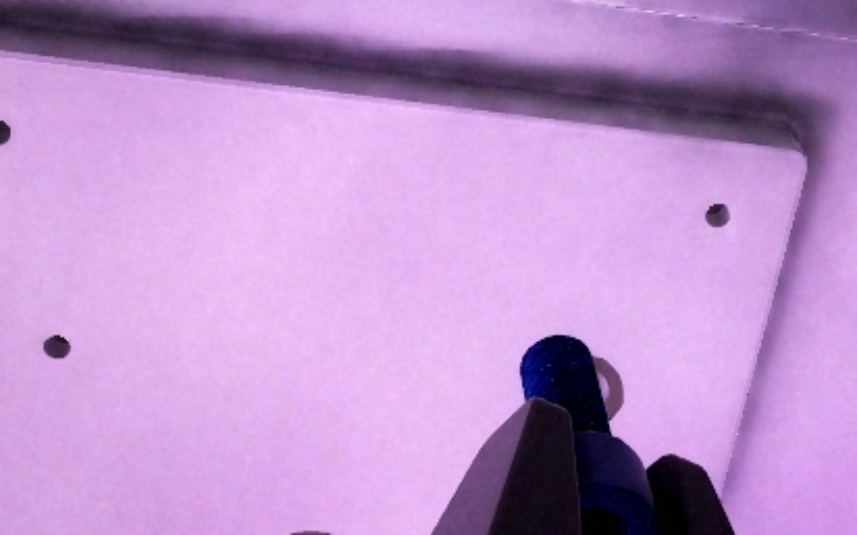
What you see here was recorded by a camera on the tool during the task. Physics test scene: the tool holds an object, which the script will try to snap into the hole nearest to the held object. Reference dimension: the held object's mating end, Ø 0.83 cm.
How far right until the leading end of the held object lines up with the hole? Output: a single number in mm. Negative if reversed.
1.8

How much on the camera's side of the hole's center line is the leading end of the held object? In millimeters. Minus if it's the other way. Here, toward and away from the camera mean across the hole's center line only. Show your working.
Leading end at [555, 362], hole at [577, 394]
Gap along the axis ≈ 30.4 mm
Pushed straight in, it lands at [531, 240]
Its miss has a component of 159.2 px towards the camera
Scale that way ≈ 6.51 px/mm
Offset = 159.2 / 6.51 = 24.5 mm
Answer: 24.5

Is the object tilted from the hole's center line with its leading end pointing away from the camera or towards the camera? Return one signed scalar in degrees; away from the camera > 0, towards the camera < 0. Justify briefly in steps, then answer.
If it were straight, the object would be seen about 32° from end-on
It's seen about 35° from end-on
Its back end leans 35 - 32 = 3° away from the camera, so its leading end points towards the camera
Answer: -3
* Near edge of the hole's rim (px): [571, 367]
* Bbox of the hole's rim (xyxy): [545, 366, 609, 421]
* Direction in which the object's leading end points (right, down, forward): [-0.11, -0.47, 0.88]
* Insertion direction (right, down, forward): [-0.10, -0.42, 0.90]
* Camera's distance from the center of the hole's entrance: 19.6 cm
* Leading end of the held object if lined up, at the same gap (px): [607, 533]
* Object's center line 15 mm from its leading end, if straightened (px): [570, 439]
